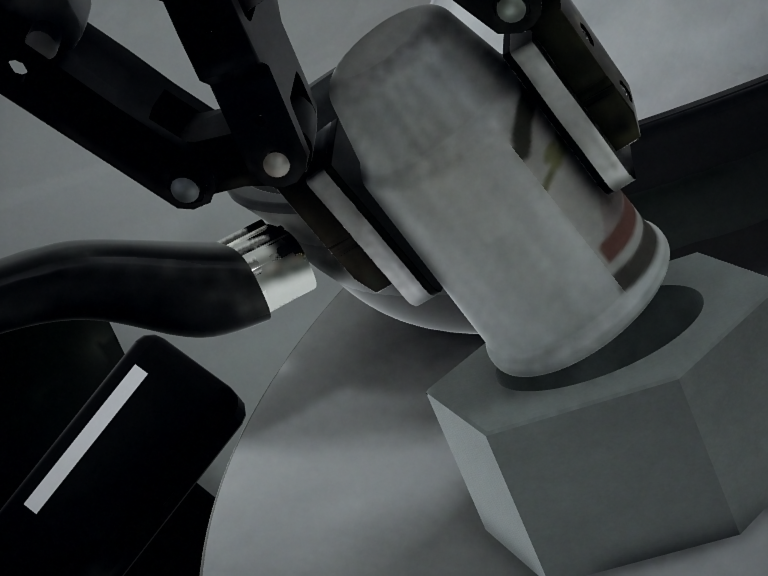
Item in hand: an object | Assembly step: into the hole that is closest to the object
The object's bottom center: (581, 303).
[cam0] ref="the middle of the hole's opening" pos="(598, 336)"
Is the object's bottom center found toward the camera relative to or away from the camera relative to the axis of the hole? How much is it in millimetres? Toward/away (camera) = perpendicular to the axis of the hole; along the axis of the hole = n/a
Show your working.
Bottom at (581, 303), hole at (598, 336)
Gap along the axis ≈ 7.5 mm
Pushed straight in, it lands at (594, 334)
Its miss has a component of 3.1 px away from the camera
Scale that way ≈ 1.57 px/mm
Offset = 3.1 / 1.57 = 2.0 mm
Answer: away, 2.0 mm

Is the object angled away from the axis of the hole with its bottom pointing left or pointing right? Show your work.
Bottom at (581, 303)
50 mm back along its center line: (442, 124)
If it were straight, that would be at (492, 83)
The difference has a component of 61.2 px left
At about 5.04 px/mm, that's 61.2 / 5.04 = 12.1 mm
Its top leans asin(12.1 / 50) = 14° that way, so its bottom points right
Answer: right

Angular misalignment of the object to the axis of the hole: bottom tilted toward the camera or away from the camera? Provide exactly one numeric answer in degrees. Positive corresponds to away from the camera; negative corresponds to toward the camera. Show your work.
If it were straight, the object would be seen about 72° from end-on
It's seen about 63° from end-on
Its top leans 72 - 63 = 9° toward the camera, so its bottom points away from the camera
Answer: 9
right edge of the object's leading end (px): (669, 242)
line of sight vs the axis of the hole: 71°
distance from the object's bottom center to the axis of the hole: 2.0 mm
